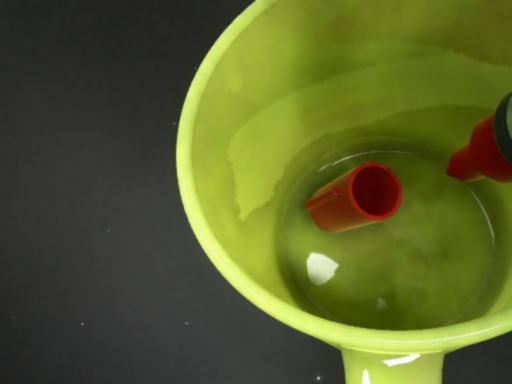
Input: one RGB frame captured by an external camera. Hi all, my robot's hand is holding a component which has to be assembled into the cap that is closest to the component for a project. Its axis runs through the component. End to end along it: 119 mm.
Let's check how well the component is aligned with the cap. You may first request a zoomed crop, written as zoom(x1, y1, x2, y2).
zoom(292, 60, 512, 280)
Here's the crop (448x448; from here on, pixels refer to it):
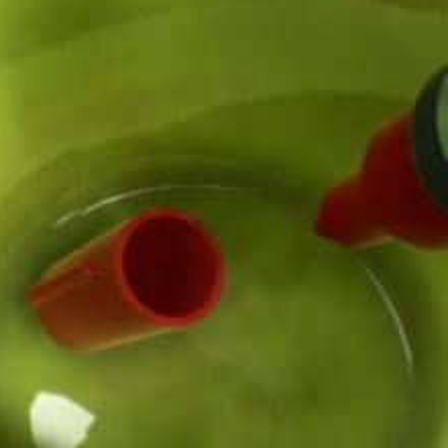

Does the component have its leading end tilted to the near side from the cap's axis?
No

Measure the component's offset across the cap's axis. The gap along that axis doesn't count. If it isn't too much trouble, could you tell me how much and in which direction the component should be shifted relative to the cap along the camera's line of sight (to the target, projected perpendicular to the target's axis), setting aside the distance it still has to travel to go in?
1 mm toward the camera

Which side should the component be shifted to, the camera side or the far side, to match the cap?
The camera side, 1 mm.

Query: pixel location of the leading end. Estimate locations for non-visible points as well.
(317, 230)

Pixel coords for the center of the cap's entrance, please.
(170, 266)

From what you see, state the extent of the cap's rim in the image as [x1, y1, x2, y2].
[123, 216, 217, 317]

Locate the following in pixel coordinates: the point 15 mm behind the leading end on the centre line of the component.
(405, 191)

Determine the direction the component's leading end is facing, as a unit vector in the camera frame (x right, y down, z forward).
[-0.20, 0.22, 0.95]

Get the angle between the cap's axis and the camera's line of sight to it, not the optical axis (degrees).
32 degrees

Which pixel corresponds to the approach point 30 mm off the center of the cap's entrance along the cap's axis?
(298, 211)

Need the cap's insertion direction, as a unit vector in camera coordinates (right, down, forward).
[-0.25, 0.21, 0.95]

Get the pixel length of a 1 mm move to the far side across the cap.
6.0

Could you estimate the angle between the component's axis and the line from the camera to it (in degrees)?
37 degrees

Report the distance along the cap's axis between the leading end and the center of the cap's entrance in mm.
30 mm

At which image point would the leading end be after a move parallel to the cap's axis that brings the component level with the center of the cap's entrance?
(185, 280)

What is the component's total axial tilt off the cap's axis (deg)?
3 degrees
